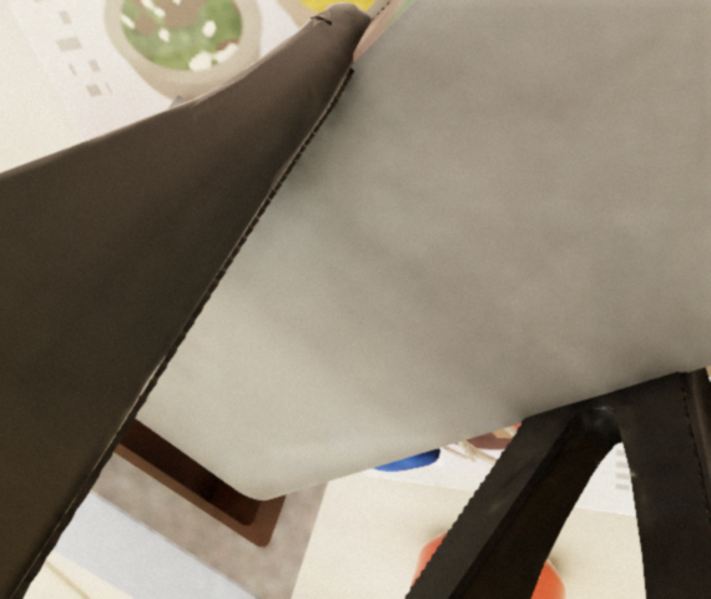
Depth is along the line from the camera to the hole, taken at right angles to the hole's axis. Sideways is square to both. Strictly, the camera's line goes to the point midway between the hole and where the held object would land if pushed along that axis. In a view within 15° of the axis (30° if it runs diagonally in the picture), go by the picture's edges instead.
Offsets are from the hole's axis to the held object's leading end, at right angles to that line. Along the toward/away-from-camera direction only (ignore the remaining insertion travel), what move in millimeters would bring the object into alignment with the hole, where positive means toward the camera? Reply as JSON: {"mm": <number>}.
{"mm": 2.0}

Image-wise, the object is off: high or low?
High

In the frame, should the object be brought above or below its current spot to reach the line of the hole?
Below

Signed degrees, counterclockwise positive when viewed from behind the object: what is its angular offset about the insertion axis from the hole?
-2
